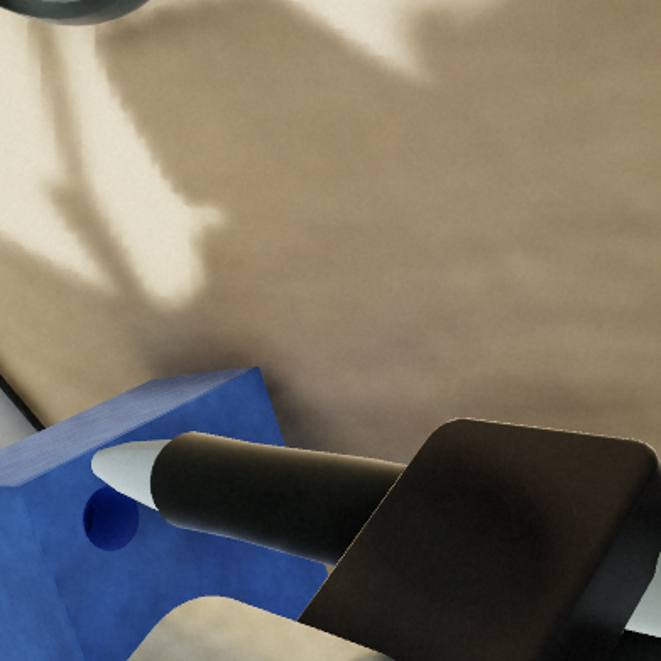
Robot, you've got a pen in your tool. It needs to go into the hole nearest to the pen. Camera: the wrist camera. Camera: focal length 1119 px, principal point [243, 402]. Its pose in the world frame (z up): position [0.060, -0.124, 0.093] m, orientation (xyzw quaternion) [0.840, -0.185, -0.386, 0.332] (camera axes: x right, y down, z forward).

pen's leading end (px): [103, 463]
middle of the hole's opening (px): [111, 518]
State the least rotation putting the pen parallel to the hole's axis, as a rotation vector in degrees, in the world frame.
[0, 3, 7]
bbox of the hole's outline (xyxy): [82, 485, 139, 551]
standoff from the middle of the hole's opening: 2.5 mm
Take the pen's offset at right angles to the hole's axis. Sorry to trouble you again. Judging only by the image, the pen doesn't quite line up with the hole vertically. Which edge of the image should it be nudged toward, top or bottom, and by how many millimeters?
Bottom, 7.1 mm
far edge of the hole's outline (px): [139, 518]
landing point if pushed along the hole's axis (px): [92, 463]
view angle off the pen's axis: 35°
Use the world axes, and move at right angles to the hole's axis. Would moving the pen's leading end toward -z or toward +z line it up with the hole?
+z
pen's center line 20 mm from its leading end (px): [201, 482]
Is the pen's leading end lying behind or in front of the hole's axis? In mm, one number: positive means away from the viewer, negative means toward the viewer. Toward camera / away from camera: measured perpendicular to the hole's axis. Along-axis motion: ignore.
-3.1
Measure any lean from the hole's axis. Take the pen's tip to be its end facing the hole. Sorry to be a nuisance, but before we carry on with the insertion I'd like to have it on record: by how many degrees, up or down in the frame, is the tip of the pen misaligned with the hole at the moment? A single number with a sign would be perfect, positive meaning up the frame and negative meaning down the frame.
+7°
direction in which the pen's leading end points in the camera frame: [-0.66, -0.07, 0.75]
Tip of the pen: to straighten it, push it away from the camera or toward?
Away
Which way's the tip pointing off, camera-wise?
Toward the camera.
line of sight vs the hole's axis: 33°
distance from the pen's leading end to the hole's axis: 7.8 mm
